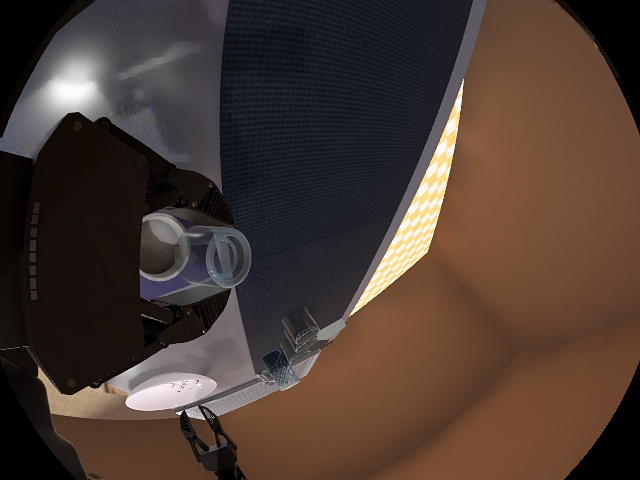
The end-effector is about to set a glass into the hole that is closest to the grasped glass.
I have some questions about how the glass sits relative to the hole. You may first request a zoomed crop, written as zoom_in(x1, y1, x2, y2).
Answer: zoom_in(90, 130, 320, 360)
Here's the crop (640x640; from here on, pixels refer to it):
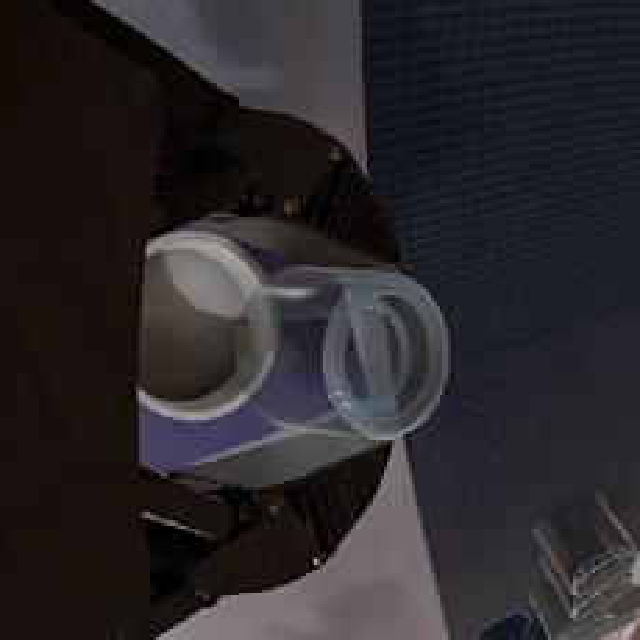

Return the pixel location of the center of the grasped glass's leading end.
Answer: (303, 348)

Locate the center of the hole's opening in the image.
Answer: (194, 326)

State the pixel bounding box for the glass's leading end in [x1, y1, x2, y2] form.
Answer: [234, 266, 364, 430]

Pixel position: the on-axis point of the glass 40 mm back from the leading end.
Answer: (387, 356)

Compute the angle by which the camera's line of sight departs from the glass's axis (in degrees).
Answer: 34 deg

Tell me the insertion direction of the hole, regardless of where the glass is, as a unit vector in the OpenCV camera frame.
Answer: [-0.77, 0.01, 0.64]

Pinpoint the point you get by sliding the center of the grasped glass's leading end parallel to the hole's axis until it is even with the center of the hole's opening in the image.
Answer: (292, 347)

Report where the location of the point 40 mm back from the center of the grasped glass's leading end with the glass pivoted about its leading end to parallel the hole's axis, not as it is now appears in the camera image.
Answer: (358, 354)

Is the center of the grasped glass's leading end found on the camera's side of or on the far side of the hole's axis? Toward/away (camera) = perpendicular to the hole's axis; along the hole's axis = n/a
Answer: Far side

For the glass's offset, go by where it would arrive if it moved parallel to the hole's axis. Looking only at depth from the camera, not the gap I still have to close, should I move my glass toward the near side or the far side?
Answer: Toward the near side.

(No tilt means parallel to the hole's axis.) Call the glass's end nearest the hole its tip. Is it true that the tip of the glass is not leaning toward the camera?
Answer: No

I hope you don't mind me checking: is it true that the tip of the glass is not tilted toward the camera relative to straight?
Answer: No
